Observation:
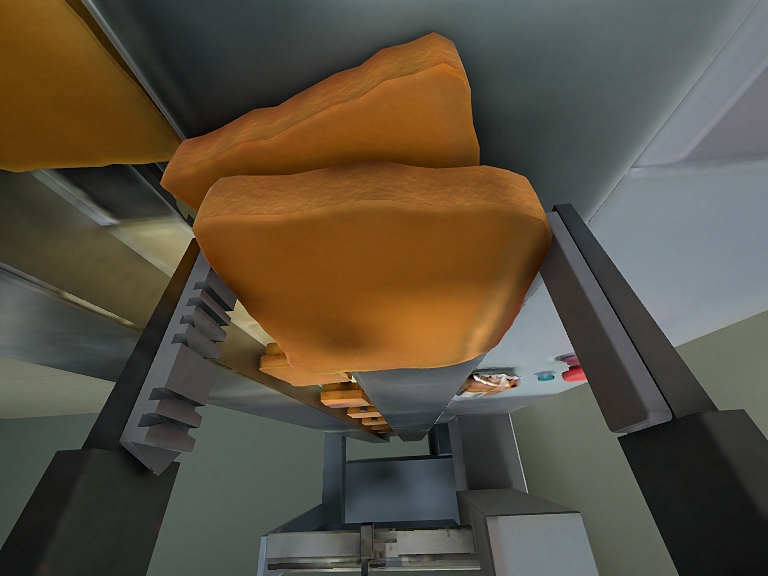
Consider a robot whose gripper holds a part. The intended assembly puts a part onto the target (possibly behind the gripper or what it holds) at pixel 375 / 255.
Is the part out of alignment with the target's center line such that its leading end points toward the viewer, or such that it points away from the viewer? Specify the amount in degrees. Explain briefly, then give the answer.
If it were straight, the part would be seen about 61° from end-on
It's seen about 57° from end-on
Its rear end leans 61 - 57 = 4° toward the viewer, so its leading end points away from the viewer
Final answer: Away, 4 degrees
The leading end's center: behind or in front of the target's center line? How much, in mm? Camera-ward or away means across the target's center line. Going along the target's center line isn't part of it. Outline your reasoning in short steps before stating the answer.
Leading end at [386, 286], target at [375, 255]
Gap along the axis ≈ 5.8 mm
Pushed straight on, it lands at [385, 271]
Its miss has a component of 16.5 px away from the viewer
Scale that way ≈ 1.72 px/mm
Offset = 16.5 / 1.72 = 9.6 mm
Final answer: Behind, 9.6 mm
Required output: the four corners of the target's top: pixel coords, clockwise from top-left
[149, 183], [479, 43], [497, 294], [341, 324]
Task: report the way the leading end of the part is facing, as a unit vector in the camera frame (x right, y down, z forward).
[-0.05, -0.84, 0.54]
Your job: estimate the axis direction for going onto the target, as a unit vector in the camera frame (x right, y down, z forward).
[-0.05, -0.87, 0.49]
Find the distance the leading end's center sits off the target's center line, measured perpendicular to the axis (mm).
10.1 mm
